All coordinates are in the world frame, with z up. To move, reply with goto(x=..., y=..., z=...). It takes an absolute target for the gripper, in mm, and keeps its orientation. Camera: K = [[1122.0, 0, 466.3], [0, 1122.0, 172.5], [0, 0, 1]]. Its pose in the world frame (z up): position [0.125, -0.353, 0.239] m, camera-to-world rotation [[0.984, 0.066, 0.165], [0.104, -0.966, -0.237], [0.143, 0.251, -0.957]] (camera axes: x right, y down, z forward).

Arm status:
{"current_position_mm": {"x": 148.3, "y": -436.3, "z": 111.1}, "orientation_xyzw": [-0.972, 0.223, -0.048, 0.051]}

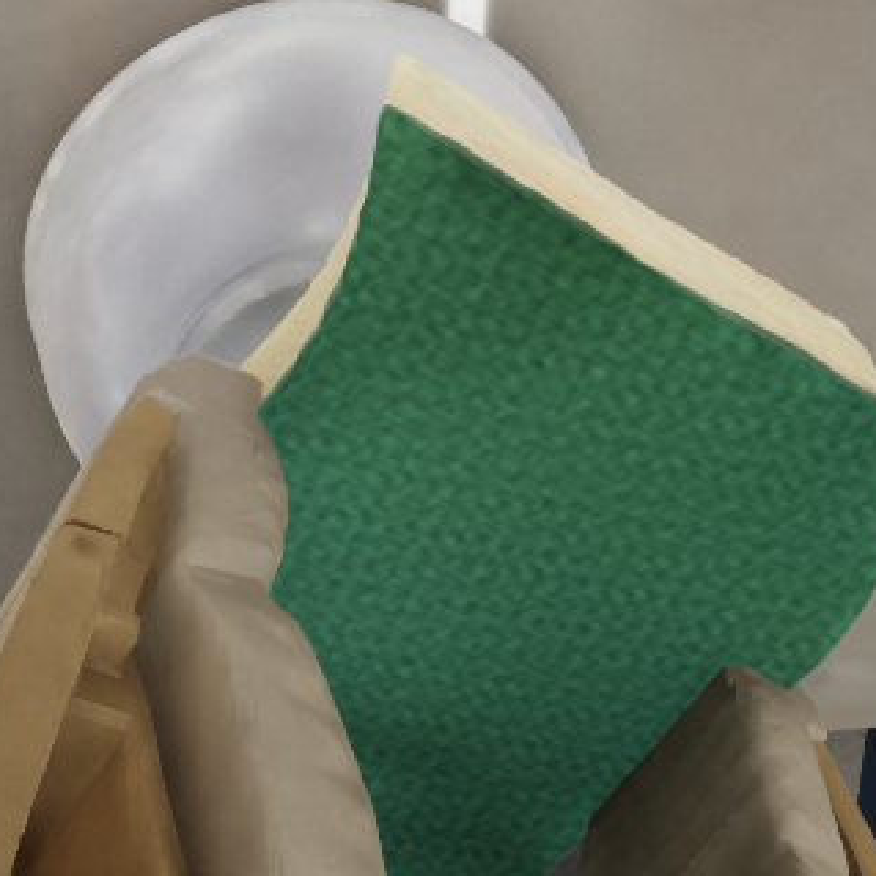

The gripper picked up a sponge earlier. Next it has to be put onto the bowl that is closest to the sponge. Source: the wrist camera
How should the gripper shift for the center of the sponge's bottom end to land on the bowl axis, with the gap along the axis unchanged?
goto(x=136.6, y=-440.1, z=111.1)
